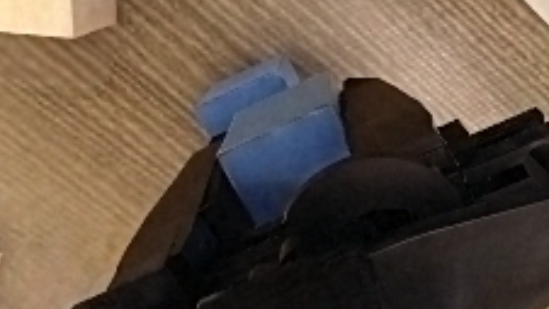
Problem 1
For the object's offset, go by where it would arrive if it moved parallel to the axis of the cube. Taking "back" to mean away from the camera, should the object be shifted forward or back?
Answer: back
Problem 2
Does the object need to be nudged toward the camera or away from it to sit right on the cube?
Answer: Away from it
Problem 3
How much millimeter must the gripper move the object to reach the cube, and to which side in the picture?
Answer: 13 mm to the left
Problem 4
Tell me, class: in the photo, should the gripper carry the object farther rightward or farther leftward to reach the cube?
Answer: It should carry it farther leftward.
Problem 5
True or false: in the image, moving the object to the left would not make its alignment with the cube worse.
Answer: True
